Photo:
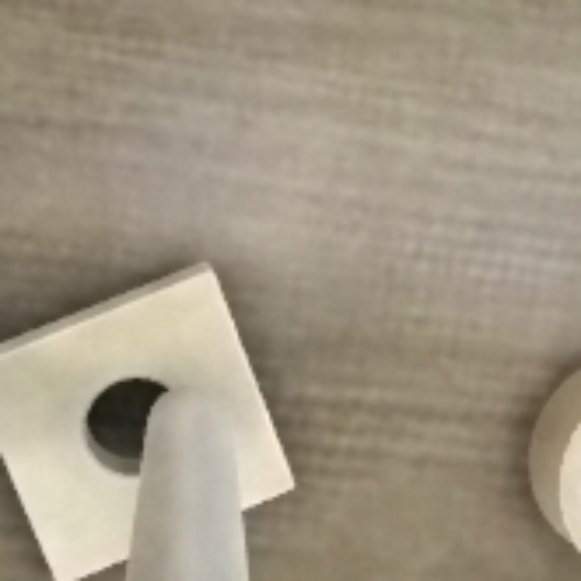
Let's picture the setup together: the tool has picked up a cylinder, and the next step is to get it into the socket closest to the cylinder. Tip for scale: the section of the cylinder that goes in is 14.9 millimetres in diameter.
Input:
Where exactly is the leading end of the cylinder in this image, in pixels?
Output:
(190, 425)

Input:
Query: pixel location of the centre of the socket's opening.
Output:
(135, 427)

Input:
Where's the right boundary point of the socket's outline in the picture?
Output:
(184, 415)

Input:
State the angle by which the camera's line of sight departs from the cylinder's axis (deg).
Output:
17

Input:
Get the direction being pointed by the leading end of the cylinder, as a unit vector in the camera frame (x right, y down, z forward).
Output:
[-0.07, -0.09, 0.99]

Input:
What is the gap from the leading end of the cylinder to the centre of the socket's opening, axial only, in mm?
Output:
2.3

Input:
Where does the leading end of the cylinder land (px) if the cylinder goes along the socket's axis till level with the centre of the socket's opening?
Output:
(188, 421)

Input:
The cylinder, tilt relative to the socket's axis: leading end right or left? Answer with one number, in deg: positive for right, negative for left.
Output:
+4

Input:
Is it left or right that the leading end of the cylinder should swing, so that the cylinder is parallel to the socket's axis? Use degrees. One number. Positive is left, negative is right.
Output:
+4

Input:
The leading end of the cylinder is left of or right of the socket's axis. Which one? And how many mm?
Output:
9.3 mm right

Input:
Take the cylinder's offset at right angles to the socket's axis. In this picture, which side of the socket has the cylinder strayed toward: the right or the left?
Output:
It has strayed toward the right.

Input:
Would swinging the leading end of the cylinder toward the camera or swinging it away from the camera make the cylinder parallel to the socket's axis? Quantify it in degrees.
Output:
2° toward

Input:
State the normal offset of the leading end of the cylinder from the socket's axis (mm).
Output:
9.4
